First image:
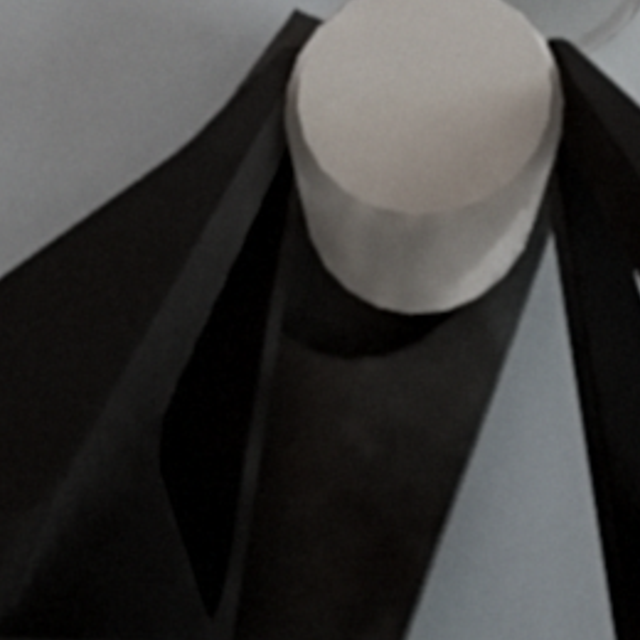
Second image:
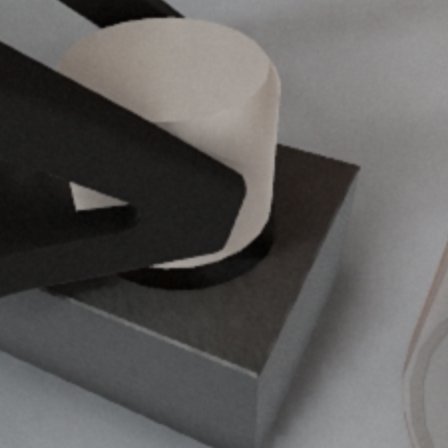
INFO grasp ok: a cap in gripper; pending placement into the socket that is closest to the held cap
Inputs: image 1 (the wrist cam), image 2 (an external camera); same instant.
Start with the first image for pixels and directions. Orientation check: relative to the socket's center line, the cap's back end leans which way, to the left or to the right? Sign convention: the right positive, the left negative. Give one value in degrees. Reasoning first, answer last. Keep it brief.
Bottom at [421, 180]
20 mm back along its center line: [422, 118]
If it were straight, that would be at [425, 118]
The difference has a component of 2.4 px to the left
At about 7.33 px/mm, that's 2.4 / 7.33 = 0.3 mm
Its back end leans asin(0.3 / 20) = 1° that way, so its bottom points to the right
Answer: -1
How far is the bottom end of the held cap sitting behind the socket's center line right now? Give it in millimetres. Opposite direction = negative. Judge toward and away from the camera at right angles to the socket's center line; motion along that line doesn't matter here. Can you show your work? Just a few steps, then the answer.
The first image: bottom at [421, 180], socket at [365, 213]
The second image: bottom at [173, 198], socket at [180, 216]
Let g be the gap along the axis, d the offset away from the first image's camera, and s the offset to the right in the first image
s ≈ 9.1 mm
In the first image it looks 4.0 mm out along the axis: 0.36 g + 0.93 d - 0.09 s = 4.0
In the second image it looks 3.6 mm out along the axis: 0.71 g - 0.06 d - 0.7 s = 3.6
Solving: g = 14.0 mm, d = -0.2 mm
Answer: -0.2
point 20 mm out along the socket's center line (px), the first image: [361, 162]
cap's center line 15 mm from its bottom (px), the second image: [167, 134]
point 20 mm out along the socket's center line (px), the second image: [174, 144]
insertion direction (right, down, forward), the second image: [0.01, 0.71, 0.71]
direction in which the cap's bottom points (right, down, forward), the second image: [0.01, 0.72, 0.70]
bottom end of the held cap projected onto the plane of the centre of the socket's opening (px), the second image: [178, 247]
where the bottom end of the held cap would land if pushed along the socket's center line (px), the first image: [418, 215]
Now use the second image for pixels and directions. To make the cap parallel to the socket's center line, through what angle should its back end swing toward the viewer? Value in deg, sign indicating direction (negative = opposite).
1
